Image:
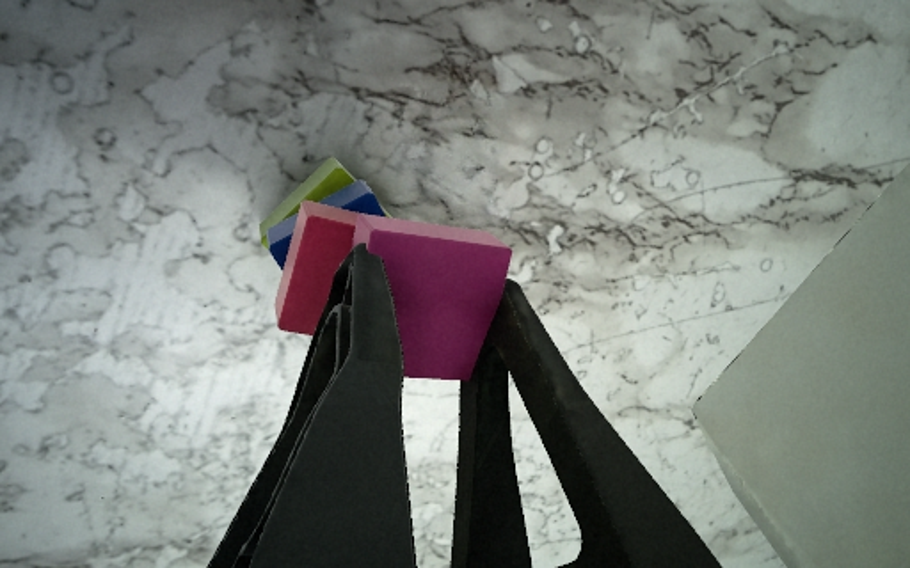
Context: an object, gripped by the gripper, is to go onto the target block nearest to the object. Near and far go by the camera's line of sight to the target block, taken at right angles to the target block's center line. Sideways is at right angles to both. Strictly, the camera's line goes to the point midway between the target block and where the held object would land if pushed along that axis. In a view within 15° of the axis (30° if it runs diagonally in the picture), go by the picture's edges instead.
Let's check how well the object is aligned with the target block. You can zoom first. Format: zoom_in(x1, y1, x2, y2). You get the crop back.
zoom_in(200, 30, 540, 370)
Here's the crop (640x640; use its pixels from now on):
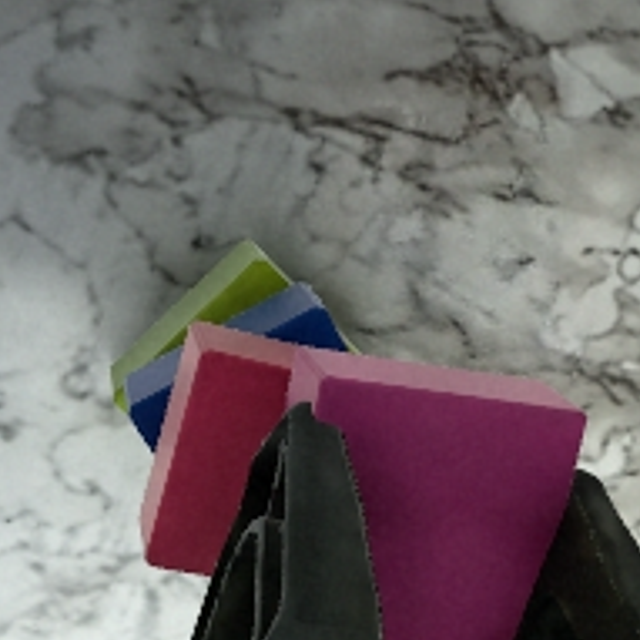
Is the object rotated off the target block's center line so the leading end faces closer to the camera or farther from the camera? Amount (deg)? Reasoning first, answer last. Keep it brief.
Leading end at [398, 487]
10 mm back along its center line: [421, 516]
If it were straight, that would be at [420, 521]
The difference has a component of 3.0 px closer to the camera
At about 8.07 px/mm, that's 3.0 / 8.07 = 0.4 mm
Its back end leans asin(0.4 / 10) = 2° that way, so its leading end points farther from the camera
=> Farther, 2 degrees
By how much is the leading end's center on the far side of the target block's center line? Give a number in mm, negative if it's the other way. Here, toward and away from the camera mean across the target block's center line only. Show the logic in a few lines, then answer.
Leading end at [398, 487], target block at [291, 485]
Gap along the axis ≈ 16.6 mm
Pushed straight on, it lands at [367, 439]
Its miss has a component of 5.4 px closer to the camera
Scale that way ≈ 7.19 px/mm
Offset = 5.4 / 7.19 = 0.8 mm
=> -0.8
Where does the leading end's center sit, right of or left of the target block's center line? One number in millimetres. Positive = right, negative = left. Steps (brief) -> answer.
Leading end at [398, 487], target block at [291, 485]
Gap along the axis ≈ 16.6 mm
Pushed straight on, it lands at [367, 439]
Its miss has a component of 89.1 px right
Scale that way ≈ 7.87 px/mm
Offset = 89.1 / 7.87 = 11.3 mm
=> 11.3
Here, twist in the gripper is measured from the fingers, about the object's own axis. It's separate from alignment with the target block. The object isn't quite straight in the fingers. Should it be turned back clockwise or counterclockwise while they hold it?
It should be turned back clockwise, 7 degrees.
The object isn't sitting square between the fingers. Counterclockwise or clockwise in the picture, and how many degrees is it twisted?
Counterclockwise, 7°
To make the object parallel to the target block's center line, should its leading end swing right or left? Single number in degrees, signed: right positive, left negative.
2
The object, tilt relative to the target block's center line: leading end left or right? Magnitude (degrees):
Left, 2 degrees
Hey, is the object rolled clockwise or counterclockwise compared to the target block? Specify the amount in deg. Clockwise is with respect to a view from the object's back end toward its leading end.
Counterclockwise, 6 degrees
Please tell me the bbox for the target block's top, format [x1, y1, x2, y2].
[141, 347, 436, 607]
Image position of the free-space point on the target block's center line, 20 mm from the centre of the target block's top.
[320, 551]
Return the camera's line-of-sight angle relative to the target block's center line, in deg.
24 degrees
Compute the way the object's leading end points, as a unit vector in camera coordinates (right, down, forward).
[-0.32, -0.32, 0.89]
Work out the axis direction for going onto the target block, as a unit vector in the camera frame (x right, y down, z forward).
[-0.30, -0.37, 0.88]
